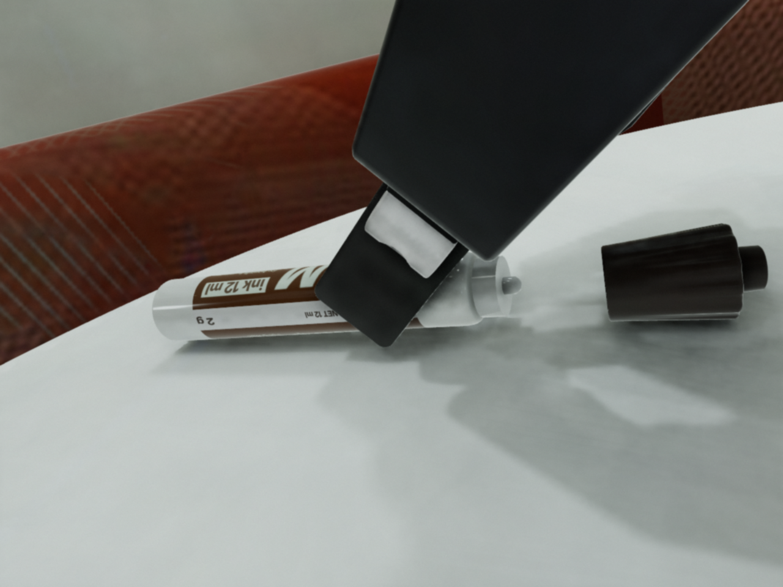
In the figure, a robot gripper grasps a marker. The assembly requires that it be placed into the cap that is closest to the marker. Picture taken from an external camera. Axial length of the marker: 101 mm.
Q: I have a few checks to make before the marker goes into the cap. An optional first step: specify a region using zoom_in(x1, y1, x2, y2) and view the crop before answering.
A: zoom_in(400, 100, 690, 390)
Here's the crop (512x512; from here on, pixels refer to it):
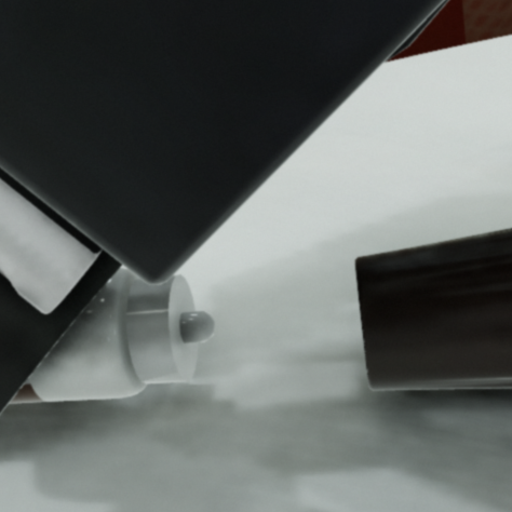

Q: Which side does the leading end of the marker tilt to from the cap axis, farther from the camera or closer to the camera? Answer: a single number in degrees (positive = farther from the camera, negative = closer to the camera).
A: -6

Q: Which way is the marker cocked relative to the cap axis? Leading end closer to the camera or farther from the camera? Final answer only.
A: Closer

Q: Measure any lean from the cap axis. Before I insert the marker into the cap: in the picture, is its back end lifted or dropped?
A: Lifted

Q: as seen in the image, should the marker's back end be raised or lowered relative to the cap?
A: it should be lowered.

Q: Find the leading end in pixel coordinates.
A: (215, 325)

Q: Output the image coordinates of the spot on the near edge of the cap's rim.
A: (362, 324)

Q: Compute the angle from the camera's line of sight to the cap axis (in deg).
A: 89

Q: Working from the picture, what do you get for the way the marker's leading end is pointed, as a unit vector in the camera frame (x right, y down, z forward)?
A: [0.90, -0.07, -0.43]

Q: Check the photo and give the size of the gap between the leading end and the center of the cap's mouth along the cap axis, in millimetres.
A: 16.9

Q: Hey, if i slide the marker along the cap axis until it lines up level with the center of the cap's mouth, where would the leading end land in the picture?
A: (360, 309)
